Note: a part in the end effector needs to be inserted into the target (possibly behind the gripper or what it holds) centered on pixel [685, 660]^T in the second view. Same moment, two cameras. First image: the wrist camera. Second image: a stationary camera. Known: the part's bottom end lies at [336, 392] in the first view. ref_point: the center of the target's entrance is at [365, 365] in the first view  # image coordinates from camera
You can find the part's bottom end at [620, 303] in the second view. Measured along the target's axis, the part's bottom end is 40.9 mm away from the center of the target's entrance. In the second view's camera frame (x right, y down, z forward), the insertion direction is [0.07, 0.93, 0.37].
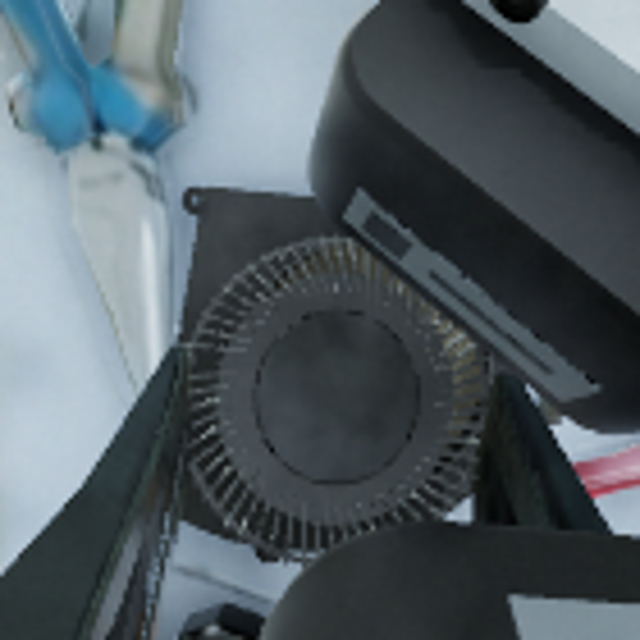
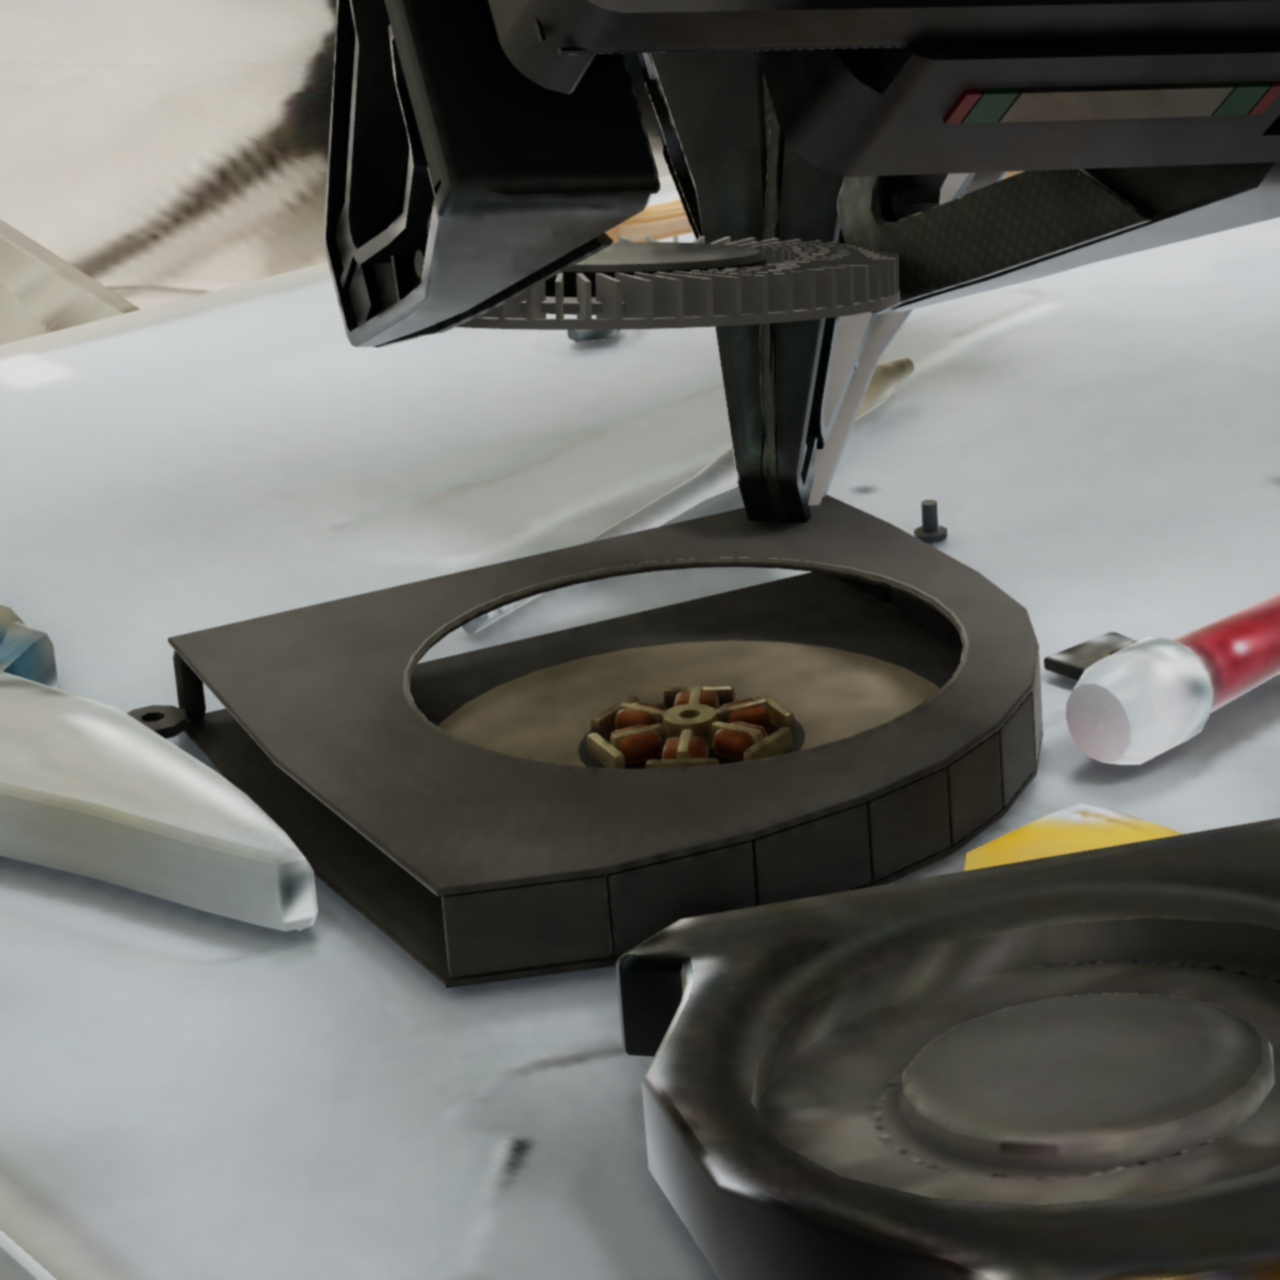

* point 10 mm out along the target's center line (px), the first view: [362, 374]
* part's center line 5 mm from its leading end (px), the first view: [337, 394]
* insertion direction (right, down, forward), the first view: [0.09, 0.11, 0.99]
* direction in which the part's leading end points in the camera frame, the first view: [-0.07, 0.27, 0.96]
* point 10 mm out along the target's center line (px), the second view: [679, 574]
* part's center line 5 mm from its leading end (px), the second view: [620, 255]
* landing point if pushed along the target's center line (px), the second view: [648, 659]
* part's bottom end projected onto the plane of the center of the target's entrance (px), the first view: [353, 352]
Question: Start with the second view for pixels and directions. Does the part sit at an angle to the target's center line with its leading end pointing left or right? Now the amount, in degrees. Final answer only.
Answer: left, 4°
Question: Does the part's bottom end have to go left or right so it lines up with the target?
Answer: right
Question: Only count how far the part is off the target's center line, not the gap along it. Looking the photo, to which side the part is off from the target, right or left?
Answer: Left
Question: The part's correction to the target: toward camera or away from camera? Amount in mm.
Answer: Toward camera, 1 mm.
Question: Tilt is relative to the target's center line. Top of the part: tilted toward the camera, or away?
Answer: Away
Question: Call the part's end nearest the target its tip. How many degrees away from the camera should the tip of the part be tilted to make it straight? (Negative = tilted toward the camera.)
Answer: 13°
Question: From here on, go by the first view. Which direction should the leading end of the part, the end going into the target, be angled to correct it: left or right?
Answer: right
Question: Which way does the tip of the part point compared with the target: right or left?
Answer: Left
